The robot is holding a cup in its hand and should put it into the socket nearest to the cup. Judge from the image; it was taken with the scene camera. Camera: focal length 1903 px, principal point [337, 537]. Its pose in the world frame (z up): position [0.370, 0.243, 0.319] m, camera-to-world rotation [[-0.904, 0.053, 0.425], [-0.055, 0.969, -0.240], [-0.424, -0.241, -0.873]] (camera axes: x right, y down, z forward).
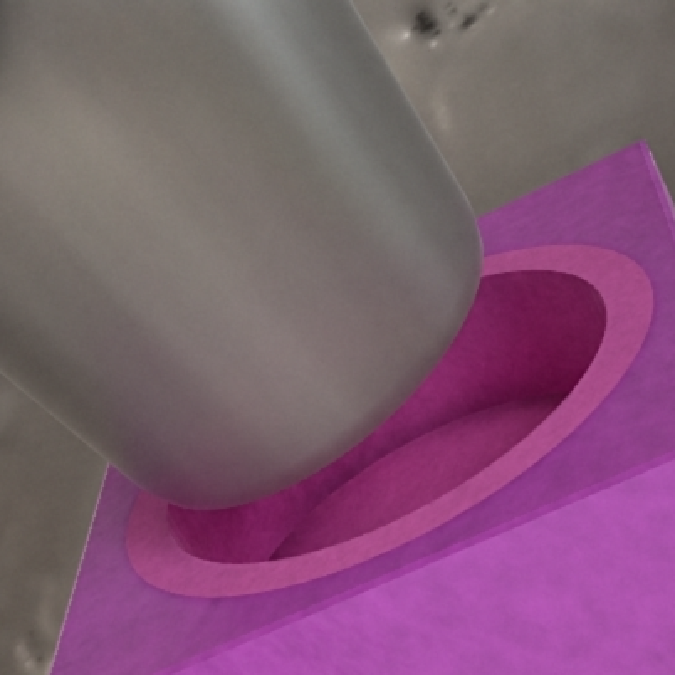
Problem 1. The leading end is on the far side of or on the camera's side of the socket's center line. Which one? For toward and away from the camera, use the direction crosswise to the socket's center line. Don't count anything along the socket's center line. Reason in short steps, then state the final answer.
Leading end at [311, 354], socket at [379, 408]
Gap along the axis ≈ 9.6 mm
Pushed straight in, it lands at [342, 410]
Its miss has a component of 16.2 px away from the camera
Scale that way ≈ 2.75 px/mm
Offset = 16.2 / 2.75 = 5.9 mm
=> far side
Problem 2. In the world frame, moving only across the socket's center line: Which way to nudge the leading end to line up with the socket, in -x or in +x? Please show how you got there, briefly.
Move right ≈ 4.7 mm, along [-0.83, -0.51, -0.21]
Move away from the camera ≈ -5.9 mm, along [0.52, -0.59, -0.62]
x: 4.7 × -0.83 + -5.9 × 0.52 = -7.0 mm
=> -x
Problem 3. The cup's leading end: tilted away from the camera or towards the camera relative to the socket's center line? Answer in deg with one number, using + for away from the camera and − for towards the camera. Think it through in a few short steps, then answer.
If it were straight, the cup would be seen about 70° from end-on
It's seen about 62° from end-on
Its rear end leans 70 - 62 = 8° towards the camera, so its leading end points away from the camera
=> 8
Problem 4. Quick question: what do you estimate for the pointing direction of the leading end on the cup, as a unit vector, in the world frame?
[-0.25, 0.44, -0.86]
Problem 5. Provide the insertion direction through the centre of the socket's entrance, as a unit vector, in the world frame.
[-0.19, 0.62, -0.76]
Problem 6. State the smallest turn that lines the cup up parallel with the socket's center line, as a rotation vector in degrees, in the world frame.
[12, -2, -4]
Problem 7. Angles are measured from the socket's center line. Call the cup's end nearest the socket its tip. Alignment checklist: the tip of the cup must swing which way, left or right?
left
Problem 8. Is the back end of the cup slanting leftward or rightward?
It slants leftward.
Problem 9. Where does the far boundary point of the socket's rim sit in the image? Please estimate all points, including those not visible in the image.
[336, 334]
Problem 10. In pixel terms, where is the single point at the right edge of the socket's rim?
[594, 286]
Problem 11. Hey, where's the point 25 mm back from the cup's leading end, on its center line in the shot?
[201, 226]
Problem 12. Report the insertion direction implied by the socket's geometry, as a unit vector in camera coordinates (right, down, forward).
[0.46, 0.78, 0.43]
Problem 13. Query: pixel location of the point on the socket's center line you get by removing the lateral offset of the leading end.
[348, 351]
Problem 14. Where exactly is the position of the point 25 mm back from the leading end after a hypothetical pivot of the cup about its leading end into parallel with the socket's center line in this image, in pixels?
[223, 201]
